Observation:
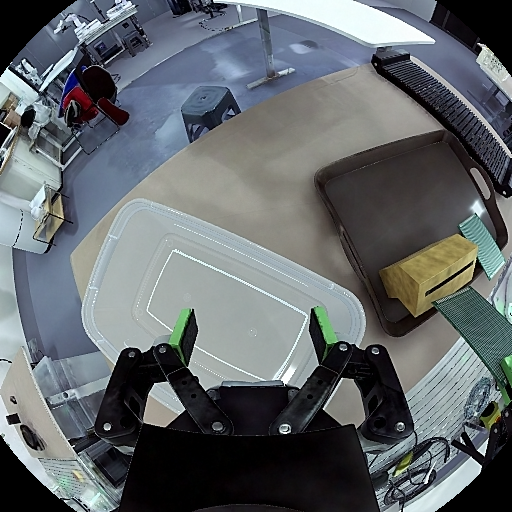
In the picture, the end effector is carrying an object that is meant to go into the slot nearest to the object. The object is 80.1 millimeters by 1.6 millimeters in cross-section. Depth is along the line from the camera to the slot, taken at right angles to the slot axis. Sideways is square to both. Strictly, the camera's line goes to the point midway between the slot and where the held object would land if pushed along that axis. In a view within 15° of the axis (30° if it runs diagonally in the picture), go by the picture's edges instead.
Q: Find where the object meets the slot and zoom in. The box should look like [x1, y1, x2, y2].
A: [352, 200, 512, 360]
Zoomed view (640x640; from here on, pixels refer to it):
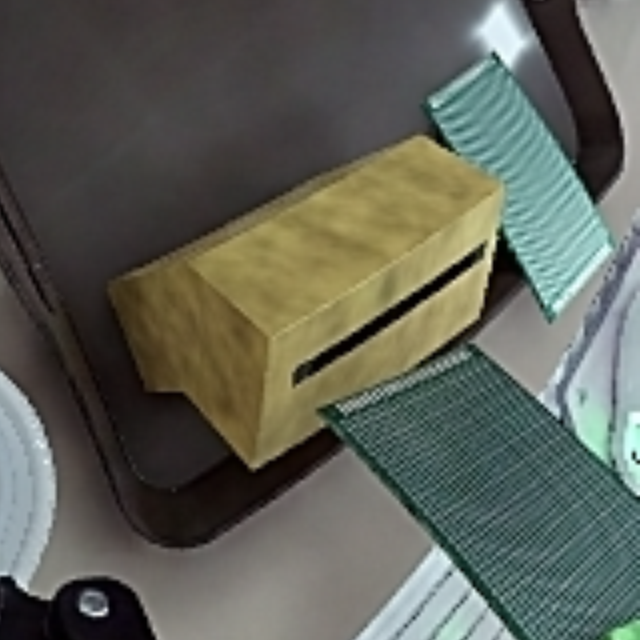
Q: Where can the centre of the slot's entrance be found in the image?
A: (400, 309)
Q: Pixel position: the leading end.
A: (402, 375)
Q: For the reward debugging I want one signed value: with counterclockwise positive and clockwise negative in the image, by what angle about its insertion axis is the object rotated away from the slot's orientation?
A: -15°
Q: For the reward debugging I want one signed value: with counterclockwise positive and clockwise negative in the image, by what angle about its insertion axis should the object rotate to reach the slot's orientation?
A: 15°
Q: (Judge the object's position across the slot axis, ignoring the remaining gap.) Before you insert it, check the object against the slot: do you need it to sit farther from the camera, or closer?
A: Farther
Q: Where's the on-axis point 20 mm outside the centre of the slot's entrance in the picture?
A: (441, 344)
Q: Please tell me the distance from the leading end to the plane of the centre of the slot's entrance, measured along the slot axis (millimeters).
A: 23 mm
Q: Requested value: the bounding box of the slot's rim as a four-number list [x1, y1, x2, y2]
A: [309, 249, 475, 376]
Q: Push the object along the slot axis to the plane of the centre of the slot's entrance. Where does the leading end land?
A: (354, 332)
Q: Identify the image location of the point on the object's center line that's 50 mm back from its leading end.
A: (515, 484)
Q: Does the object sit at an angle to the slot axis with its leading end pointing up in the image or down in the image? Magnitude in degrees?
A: 0°
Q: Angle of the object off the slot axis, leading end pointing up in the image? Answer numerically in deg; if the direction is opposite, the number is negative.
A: 0
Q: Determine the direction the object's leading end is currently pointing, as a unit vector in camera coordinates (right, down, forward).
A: [-0.08, -0.45, 0.89]
